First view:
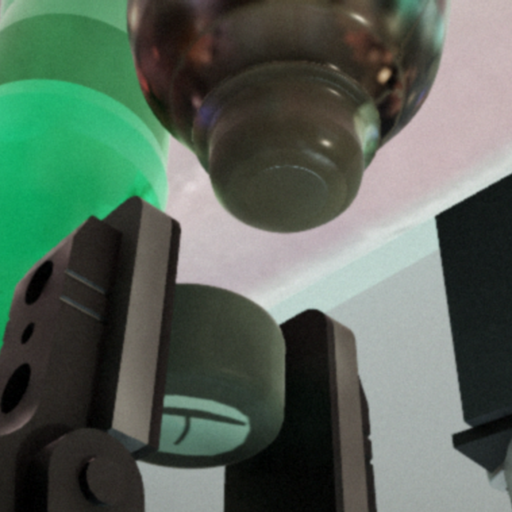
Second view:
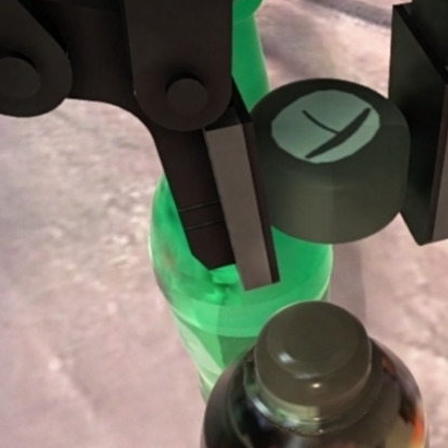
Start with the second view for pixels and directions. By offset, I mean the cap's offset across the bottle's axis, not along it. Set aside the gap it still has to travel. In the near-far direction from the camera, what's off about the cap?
It's too far from the camera.
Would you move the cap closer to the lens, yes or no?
Yes
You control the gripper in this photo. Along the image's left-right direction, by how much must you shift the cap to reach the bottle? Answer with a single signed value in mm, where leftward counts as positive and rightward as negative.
+5.3 mm
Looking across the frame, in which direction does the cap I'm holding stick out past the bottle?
To the right.
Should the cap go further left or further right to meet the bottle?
left
